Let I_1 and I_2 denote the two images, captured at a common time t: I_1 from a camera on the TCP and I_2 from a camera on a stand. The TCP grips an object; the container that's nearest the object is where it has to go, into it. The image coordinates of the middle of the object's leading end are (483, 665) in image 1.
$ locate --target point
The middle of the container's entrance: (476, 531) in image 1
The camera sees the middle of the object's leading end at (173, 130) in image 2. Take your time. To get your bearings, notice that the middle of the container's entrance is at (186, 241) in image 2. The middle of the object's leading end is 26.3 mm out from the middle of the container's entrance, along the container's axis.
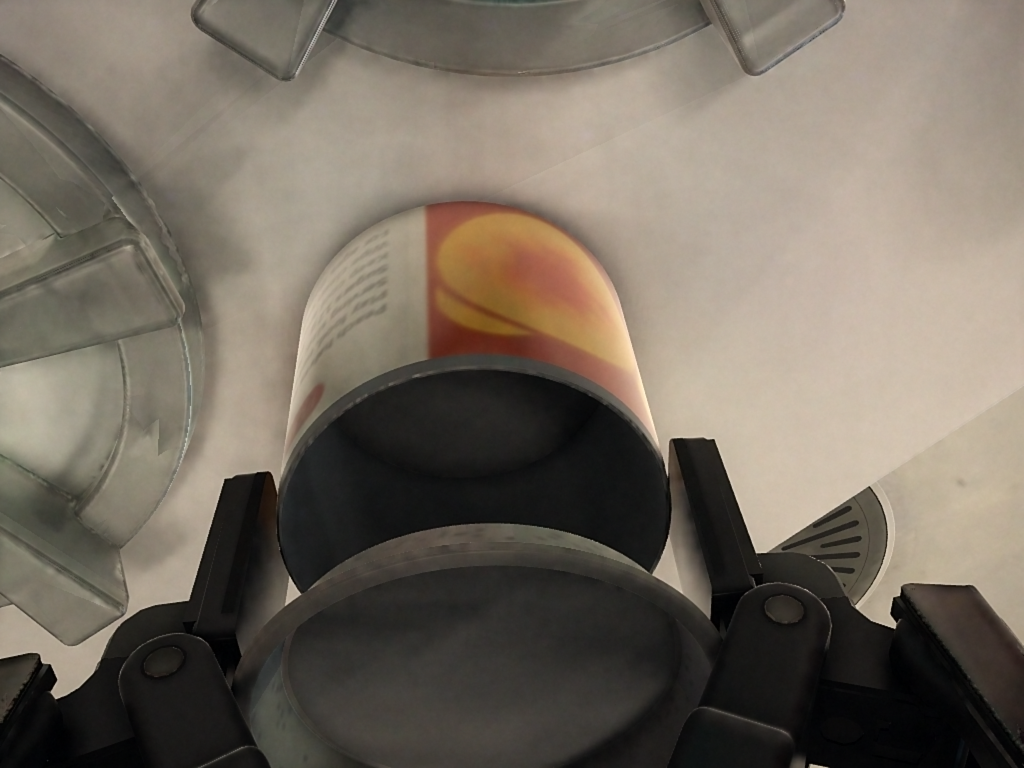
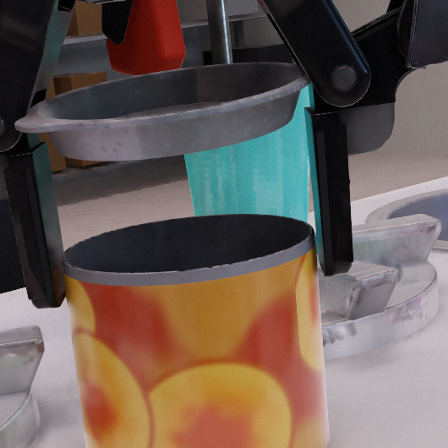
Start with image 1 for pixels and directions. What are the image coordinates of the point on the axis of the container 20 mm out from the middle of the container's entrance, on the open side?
(482, 625)
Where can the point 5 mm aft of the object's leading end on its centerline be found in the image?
(484, 696)
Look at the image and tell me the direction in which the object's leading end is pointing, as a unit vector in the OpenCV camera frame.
[-0.05, -0.62, 0.78]
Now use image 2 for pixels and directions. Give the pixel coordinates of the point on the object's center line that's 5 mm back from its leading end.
(171, 108)
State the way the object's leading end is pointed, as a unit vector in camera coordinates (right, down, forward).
[0.14, 0.87, 0.47]
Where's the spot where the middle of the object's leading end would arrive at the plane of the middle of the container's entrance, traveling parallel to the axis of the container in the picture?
(185, 242)
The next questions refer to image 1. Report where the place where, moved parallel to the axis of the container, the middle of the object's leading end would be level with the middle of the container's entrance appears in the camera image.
(475, 537)
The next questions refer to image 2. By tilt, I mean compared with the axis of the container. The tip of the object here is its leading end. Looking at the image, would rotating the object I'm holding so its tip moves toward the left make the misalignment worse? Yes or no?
No
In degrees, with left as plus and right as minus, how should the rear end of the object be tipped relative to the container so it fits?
-2°
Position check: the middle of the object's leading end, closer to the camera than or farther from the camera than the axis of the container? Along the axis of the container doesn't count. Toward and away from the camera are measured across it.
Closer
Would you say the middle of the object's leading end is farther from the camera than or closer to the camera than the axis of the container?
Closer
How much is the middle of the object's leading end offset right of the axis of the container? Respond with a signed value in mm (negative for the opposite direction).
-0.4
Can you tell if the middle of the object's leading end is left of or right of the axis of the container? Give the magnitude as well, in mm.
0.4 mm left
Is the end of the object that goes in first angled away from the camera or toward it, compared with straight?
away
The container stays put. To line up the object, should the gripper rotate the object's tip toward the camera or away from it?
Rotate the tip 5° toward the camera.
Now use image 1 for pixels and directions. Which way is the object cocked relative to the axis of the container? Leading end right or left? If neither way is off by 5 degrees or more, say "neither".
neither
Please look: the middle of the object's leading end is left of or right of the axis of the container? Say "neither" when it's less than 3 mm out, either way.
neither
